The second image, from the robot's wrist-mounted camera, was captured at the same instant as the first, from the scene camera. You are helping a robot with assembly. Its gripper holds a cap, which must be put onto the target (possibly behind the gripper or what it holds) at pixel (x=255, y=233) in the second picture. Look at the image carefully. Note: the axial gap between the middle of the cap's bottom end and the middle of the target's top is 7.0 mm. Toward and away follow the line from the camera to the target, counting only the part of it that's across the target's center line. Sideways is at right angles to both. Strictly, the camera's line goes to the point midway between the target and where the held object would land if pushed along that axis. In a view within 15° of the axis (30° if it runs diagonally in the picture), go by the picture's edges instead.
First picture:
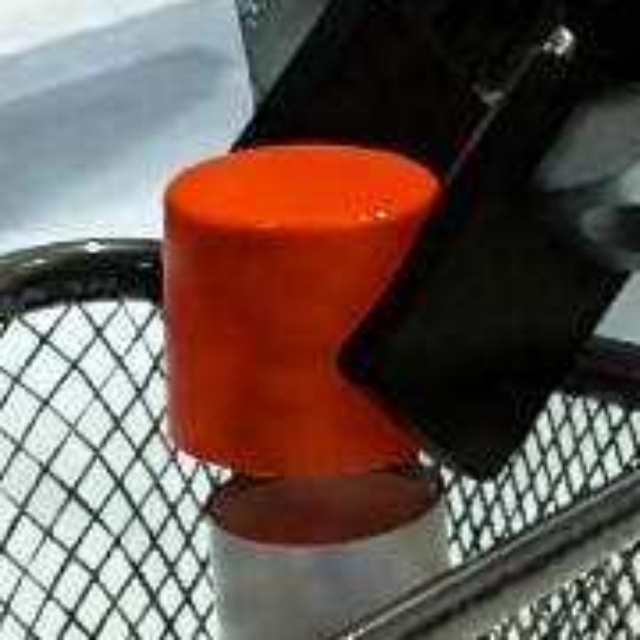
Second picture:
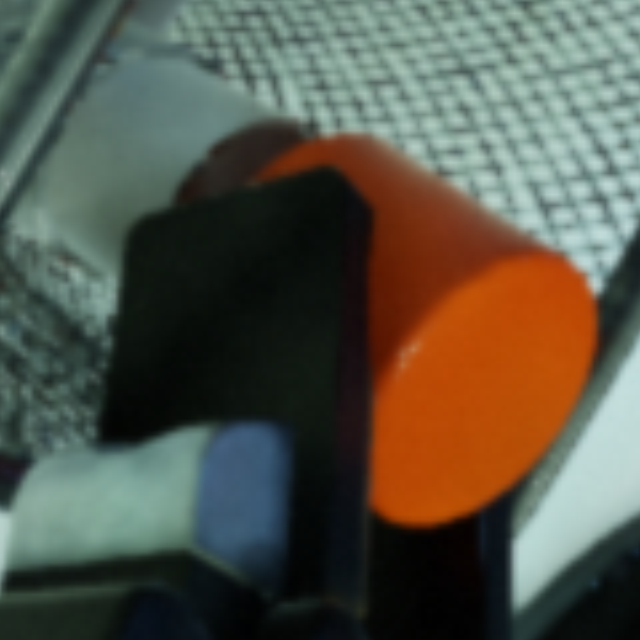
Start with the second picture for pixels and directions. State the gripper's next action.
Swing the cap's tail end 4° toward the top of the picture, pivoting on its leading end. Shift the cap 1.6 mm to the near side. Then slide it straight on.
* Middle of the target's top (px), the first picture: (324, 495)
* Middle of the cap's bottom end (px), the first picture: (304, 428)
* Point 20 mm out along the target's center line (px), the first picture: (308, 307)
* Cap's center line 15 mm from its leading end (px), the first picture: (302, 283)
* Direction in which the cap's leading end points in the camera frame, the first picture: [0.05, 0.92, 0.40]
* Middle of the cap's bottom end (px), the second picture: (312, 263)
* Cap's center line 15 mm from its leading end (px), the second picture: (412, 339)
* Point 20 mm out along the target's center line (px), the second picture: (394, 319)
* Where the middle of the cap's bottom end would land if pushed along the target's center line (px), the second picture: (266, 235)
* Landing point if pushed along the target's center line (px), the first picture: (309, 493)
